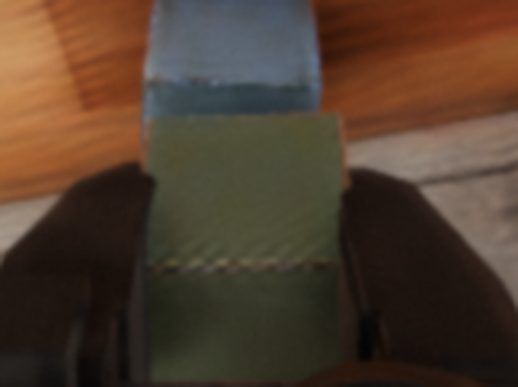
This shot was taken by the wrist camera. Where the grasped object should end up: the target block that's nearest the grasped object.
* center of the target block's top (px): [227, 152]
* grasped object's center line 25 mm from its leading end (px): [246, 318]
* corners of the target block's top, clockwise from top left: [141, 76], [322, 86], [306, 222], [138, 213]
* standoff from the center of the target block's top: 0.99 cm
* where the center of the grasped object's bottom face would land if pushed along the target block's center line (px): [248, 143]
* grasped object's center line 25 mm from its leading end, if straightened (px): [247, 318]
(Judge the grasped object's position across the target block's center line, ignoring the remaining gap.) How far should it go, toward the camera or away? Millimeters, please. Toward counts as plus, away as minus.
-2.1 mm
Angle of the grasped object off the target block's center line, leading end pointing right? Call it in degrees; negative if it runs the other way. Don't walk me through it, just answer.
0
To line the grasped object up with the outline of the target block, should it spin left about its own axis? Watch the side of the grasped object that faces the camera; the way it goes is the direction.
no
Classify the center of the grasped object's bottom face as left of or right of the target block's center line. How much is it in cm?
right, 0.36 cm
